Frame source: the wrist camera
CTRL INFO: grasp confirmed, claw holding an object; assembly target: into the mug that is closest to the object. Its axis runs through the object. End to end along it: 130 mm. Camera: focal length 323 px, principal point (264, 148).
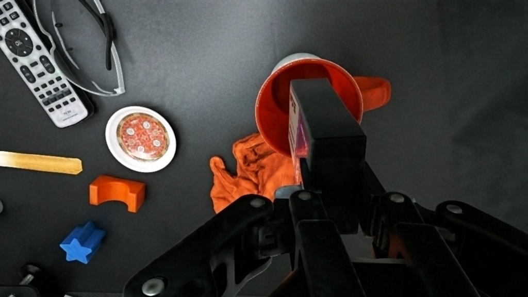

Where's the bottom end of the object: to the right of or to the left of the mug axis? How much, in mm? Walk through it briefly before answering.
Leading end at (306, 109), mug at (308, 113)
Gap along the axis ≈ 0.6 mm
Pushed straight in, it lands at (306, 109)
Its miss has a component of 0.9 px left
Scale that way ≈ 1.2 px/mm
Offset = 0.9 / 1.2 = 0.8 mm
Final answer: Left, 0.8 mm
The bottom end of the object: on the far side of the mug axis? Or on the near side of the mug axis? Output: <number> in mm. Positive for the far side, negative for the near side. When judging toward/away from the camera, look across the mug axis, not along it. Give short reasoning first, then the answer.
Leading end at (306, 109), mug at (308, 113)
Gap along the axis ≈ 0.6 mm
Pushed straight in, it lands at (306, 109)
Its miss has a component of 4.2 px to the near side
Scale that way ≈ 1.14 px/mm
Offset = 4.2 / 1.14 = 3.7 mm
Final answer: -3.7
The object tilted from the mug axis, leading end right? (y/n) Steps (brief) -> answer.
Leading end at (306, 109)
50 mm back along its center line: (314, 130)
If it were straight, that would be at (312, 130)
The difference has a component of 2.2 px right
At about 1.45 px/mm, that's 2.2 / 1.45 = 1.5 mm
Its rear end leans asin(1.5 / 50) = 2° that way, so its leading end points left
Final answer: No
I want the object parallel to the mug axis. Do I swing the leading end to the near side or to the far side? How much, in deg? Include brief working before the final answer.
If it were straight, the object would be seen about 17° from end-on
It's seen about 18° from end-on
Its rear end leans 18 - 17 = 1° to the far side, so its leading end points to the near side
Final answer: Far side, 1°
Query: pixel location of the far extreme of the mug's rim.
(320, 157)
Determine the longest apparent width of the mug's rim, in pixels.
101 px
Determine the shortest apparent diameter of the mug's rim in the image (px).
94 px
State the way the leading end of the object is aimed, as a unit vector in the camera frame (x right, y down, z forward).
[0.01, -0.40, 0.92]
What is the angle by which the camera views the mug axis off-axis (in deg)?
18°
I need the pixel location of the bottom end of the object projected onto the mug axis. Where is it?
(308, 113)
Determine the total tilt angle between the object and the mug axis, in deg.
2°
